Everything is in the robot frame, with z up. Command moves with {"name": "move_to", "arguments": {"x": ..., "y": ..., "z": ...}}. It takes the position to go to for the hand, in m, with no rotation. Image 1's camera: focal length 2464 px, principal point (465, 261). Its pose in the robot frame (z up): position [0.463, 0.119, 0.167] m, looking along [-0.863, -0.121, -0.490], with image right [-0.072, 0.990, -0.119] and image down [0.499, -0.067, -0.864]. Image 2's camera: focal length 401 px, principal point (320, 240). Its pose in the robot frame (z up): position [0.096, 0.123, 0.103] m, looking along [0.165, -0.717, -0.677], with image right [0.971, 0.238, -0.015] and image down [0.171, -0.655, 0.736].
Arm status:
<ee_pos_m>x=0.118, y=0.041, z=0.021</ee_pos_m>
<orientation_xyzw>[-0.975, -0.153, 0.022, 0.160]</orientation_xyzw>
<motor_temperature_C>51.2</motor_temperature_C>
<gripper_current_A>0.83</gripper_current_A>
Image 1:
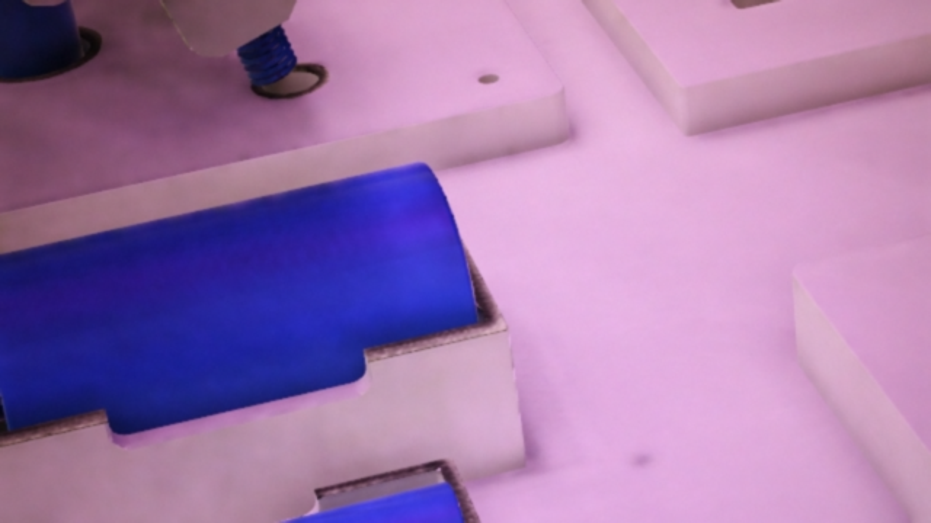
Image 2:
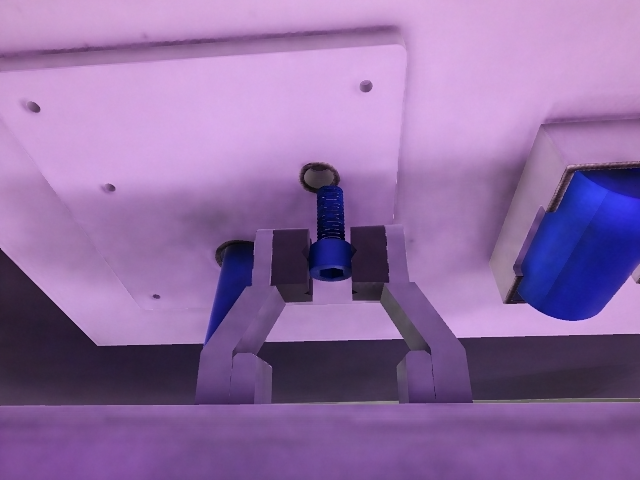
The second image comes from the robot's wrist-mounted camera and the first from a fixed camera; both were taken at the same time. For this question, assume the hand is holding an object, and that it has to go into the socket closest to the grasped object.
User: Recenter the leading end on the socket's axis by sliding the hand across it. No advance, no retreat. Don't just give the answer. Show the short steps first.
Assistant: Now at x=0.118, y=0.041, z=0.021
Move by x=-0.004, y=0.001, z=0.000
x: 0.118 - 0.004 = 0.114
y: 0.041 + 0.001 = 0.042
z: 0.021 + 0.000 = 0.021
=> {"name": "move_to", "arguments": {"x": 0.114, "y": 0.042, "z": 0.021}}

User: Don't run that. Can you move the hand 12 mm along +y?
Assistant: {"name": "move_to", "arguments": {"x": 0.118, "y": 0.053, "z": 0.021}}
